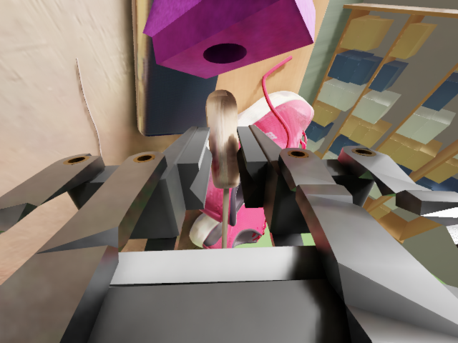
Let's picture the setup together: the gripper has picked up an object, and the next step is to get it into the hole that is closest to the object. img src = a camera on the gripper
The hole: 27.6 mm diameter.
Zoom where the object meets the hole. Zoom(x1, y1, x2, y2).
zoom(100, 10, 320, 230)
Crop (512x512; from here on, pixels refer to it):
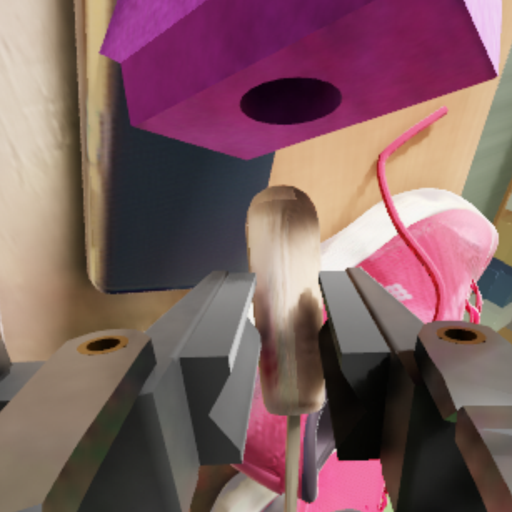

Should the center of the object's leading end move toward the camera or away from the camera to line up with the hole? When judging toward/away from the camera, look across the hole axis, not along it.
Toward

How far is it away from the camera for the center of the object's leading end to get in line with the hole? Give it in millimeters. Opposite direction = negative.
-5

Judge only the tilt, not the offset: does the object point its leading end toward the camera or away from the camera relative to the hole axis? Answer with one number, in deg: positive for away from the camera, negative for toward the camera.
7.0

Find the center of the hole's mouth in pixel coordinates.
(290, 104)

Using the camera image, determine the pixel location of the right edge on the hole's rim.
(342, 100)

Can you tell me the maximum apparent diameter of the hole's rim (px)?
103 px

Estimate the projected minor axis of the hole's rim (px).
46 px

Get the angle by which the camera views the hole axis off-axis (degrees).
68.6°

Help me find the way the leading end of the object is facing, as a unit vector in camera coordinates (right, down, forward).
[-0.06, -0.99, -0.13]

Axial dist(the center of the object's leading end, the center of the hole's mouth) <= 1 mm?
No

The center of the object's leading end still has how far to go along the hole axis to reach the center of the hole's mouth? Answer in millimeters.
20 mm

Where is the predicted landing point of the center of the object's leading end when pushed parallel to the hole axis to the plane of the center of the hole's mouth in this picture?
(274, 113)

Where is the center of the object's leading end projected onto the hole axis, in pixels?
(296, 184)

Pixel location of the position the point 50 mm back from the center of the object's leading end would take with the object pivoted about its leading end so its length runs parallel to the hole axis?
(292, 352)
